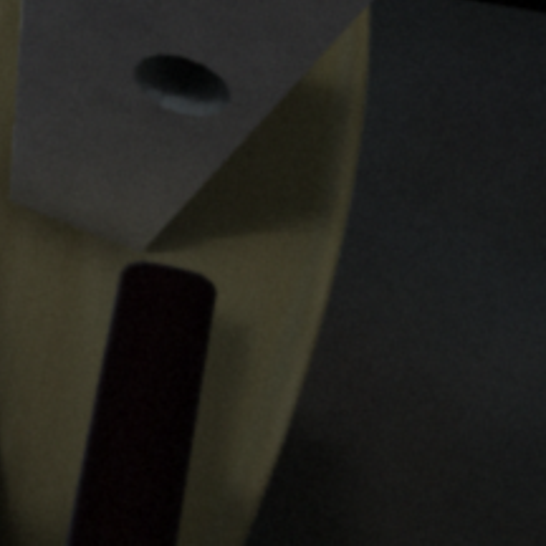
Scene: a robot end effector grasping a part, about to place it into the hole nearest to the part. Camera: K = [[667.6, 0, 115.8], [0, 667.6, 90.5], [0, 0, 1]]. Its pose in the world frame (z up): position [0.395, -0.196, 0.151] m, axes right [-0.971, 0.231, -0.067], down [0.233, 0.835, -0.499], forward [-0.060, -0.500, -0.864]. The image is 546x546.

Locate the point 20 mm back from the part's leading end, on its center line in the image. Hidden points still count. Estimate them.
[134, 471]
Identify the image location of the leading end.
[170, 267]
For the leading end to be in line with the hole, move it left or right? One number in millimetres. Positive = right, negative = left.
-5.3
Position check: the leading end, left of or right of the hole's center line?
right
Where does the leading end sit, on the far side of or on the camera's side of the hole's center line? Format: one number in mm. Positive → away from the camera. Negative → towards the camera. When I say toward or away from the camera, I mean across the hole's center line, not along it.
-4.4
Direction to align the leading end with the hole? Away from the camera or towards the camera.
away
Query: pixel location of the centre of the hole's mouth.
[181, 87]
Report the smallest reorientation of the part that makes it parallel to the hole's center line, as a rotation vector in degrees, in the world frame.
[11, -7, -6]
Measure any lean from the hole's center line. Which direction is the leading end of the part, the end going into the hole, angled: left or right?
left
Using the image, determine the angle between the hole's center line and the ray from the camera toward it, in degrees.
60.8 degrees
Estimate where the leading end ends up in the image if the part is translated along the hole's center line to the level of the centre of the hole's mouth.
[227, 83]
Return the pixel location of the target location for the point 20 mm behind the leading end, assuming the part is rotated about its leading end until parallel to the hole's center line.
[109, 469]
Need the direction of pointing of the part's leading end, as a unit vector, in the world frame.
[-0.43, -0.87, 0.22]
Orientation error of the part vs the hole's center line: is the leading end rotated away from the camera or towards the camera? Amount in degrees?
towards, 11.8 degrees
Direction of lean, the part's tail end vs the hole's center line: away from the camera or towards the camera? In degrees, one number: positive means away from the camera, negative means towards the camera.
11.8
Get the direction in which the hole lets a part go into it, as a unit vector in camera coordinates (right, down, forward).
[0.33, -0.83, 0.45]
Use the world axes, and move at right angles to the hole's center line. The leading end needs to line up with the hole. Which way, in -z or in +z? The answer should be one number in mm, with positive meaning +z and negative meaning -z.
-3.8
